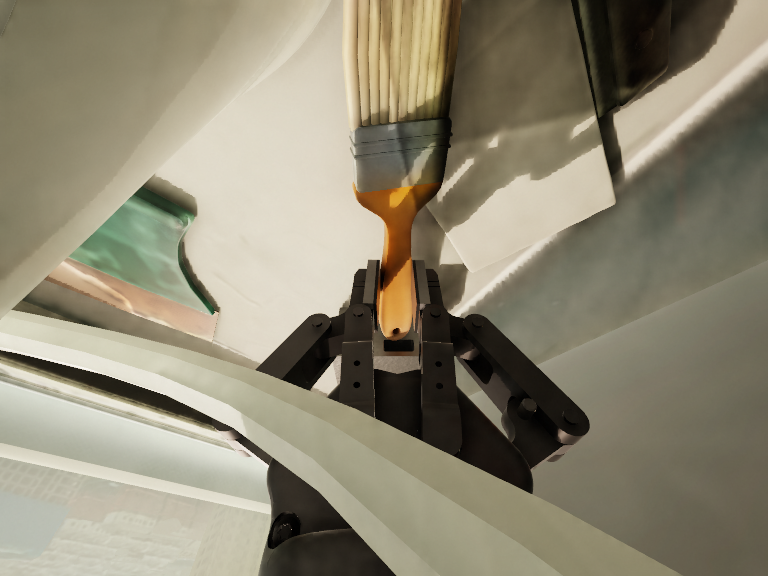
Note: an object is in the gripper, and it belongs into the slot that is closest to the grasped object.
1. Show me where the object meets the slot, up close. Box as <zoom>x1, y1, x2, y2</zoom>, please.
<zoom>320, 240, 470, 390</zoom>
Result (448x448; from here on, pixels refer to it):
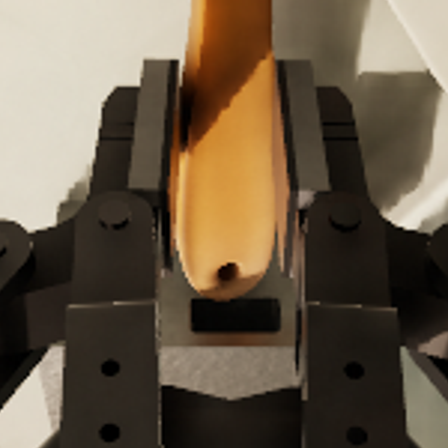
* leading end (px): [224, 287]
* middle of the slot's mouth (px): [234, 315]
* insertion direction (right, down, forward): [0.02, 0.75, 0.66]

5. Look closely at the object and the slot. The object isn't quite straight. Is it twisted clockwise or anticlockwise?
anticlockwise

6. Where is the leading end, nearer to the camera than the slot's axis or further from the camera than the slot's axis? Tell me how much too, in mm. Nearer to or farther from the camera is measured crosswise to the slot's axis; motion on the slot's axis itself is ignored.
further, 7 mm

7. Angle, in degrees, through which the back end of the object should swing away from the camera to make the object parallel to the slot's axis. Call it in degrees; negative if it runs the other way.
+3

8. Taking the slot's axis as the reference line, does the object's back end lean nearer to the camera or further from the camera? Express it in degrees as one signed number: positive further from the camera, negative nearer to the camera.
-3

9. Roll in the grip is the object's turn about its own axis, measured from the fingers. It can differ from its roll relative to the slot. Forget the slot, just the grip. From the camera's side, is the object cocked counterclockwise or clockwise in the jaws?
counterclockwise

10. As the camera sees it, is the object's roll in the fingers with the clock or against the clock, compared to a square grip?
against the clock
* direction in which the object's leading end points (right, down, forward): [0.02, 0.72, 0.69]
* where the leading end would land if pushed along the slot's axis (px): [224, 290]
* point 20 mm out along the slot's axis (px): [235, 258]

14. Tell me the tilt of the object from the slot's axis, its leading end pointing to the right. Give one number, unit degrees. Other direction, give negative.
0
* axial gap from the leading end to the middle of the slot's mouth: 1 mm
